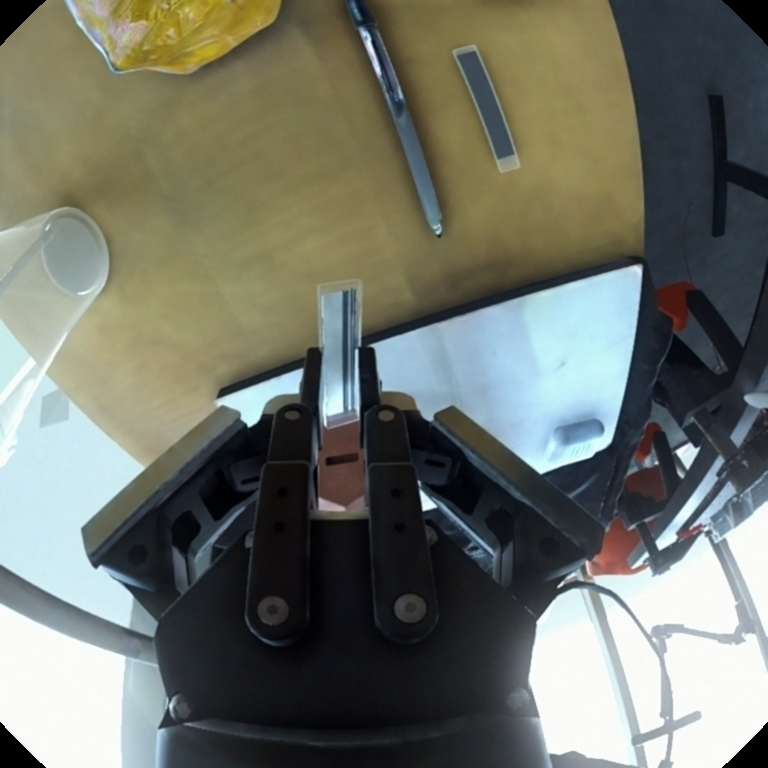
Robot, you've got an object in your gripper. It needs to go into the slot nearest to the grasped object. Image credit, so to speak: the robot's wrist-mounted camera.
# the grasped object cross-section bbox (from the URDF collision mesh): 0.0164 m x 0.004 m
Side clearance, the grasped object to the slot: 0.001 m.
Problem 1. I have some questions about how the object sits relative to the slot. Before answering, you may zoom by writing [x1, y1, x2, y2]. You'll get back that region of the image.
[190, 240, 420, 470]
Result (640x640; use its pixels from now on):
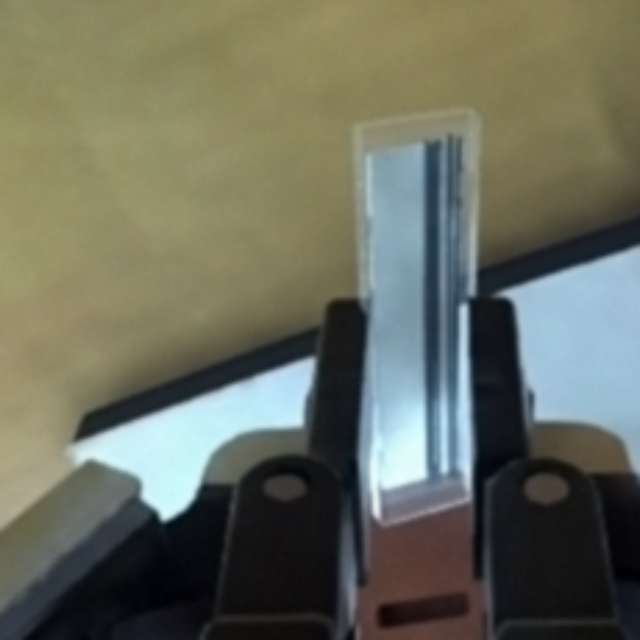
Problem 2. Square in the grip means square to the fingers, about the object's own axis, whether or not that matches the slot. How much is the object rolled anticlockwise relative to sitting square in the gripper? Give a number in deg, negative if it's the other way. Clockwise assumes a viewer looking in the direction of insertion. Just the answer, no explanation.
23
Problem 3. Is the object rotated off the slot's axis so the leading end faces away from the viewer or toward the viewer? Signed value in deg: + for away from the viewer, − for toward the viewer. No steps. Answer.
-1
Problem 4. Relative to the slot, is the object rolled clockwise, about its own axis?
no
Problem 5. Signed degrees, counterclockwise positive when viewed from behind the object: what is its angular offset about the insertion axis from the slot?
+21
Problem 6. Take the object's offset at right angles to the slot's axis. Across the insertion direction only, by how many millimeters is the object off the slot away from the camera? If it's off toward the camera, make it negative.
-6 mm
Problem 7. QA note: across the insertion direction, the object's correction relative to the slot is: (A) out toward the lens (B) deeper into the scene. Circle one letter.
B
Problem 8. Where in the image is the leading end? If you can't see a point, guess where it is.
[423, 507]
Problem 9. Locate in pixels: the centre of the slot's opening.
[422, 610]
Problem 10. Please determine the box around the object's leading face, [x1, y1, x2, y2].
[372, 486, 473, 528]
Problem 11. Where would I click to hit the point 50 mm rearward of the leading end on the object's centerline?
[417, 235]
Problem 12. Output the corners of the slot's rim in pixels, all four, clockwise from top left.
[376, 605], [468, 590], [470, 615], [377, 629]
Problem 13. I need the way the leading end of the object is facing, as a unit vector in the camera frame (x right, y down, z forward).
[-0.06, 0.80, 0.60]
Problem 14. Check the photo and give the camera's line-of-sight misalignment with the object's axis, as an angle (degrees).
47°
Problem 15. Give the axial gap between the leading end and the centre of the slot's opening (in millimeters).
33 mm
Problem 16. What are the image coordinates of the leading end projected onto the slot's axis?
[379, 495]
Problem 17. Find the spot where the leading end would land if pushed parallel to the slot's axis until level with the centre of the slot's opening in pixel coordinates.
[462, 622]
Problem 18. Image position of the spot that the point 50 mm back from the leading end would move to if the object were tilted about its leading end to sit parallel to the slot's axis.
[343, 256]
